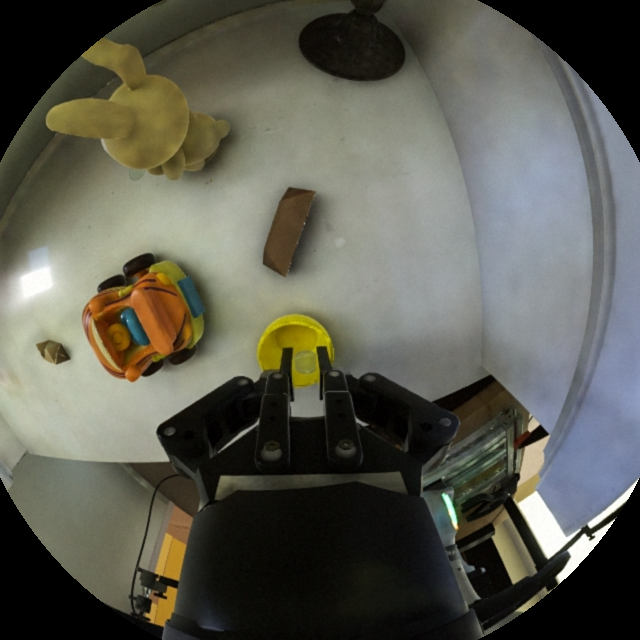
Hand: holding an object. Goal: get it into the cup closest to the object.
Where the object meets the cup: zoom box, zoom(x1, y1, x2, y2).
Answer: zoom(240, 290, 410, 460)
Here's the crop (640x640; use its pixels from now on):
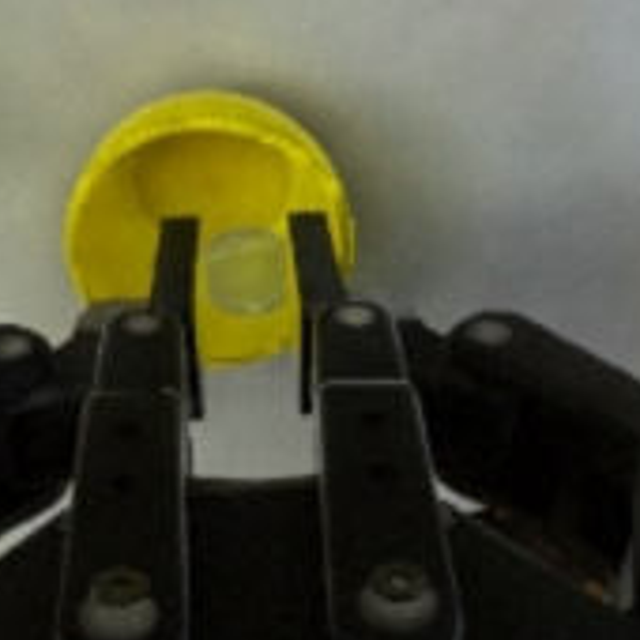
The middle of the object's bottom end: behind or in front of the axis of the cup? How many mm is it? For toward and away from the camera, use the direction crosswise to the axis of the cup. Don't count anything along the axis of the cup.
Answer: Behind, 0.3 mm
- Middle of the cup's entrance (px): (208, 253)
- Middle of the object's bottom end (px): (247, 265)
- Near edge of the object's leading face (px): (249, 223)
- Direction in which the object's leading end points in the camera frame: [-0.07, -0.44, 0.89]
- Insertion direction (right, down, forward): [-0.06, -0.37, 0.93]
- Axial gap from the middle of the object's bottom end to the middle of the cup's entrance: 3.6 mm
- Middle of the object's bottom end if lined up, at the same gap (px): (208, 263)
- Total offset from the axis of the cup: 7.8 mm
